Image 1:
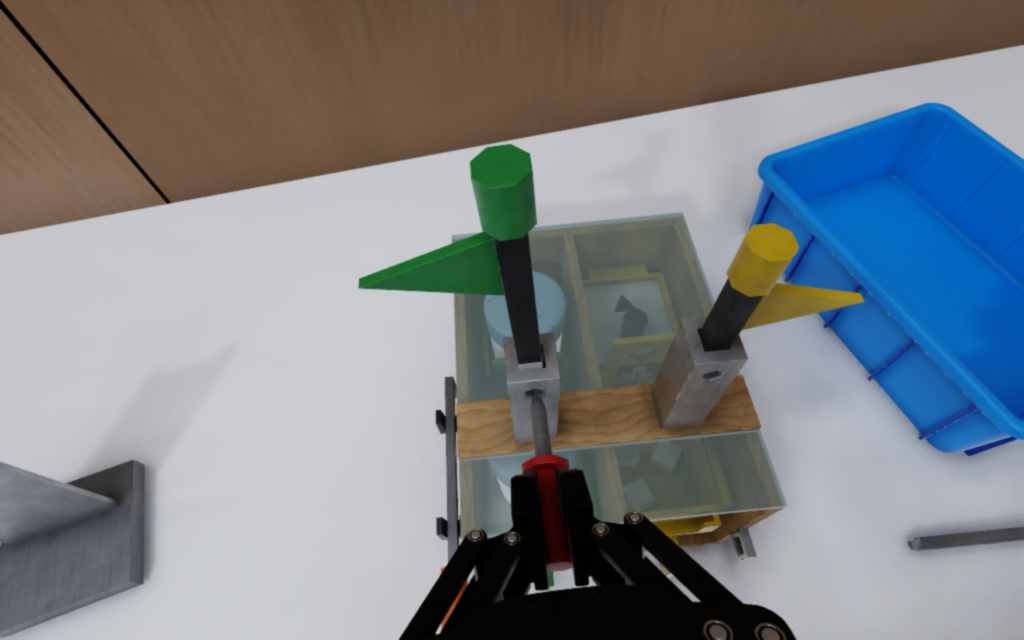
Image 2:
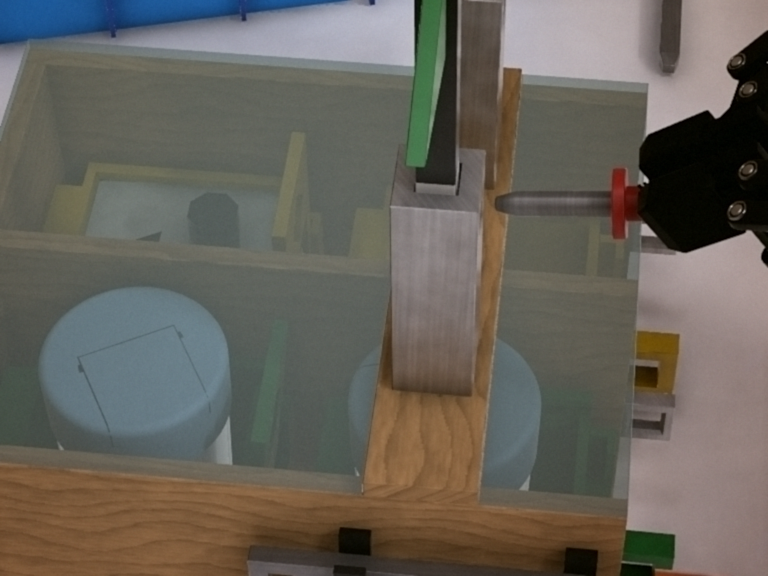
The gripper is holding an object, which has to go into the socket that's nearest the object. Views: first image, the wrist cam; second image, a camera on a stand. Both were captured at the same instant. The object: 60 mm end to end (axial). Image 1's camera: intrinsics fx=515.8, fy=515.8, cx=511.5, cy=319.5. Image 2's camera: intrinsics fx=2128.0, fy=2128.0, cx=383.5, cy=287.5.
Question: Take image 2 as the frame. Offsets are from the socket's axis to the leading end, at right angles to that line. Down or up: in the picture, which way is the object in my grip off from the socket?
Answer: up
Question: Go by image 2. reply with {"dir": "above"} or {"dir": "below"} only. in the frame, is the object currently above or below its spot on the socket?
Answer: {"dir": "above"}
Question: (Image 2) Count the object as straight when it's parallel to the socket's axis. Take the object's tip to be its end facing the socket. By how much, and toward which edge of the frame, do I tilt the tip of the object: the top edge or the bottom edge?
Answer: 4° toward the top edge
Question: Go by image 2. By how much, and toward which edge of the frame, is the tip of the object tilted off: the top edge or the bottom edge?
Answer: 4° toward the bottom edge
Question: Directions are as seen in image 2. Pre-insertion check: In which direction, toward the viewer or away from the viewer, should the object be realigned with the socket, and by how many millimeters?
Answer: Away from the viewer, 3 mm
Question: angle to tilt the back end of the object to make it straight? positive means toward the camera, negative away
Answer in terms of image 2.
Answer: -5°
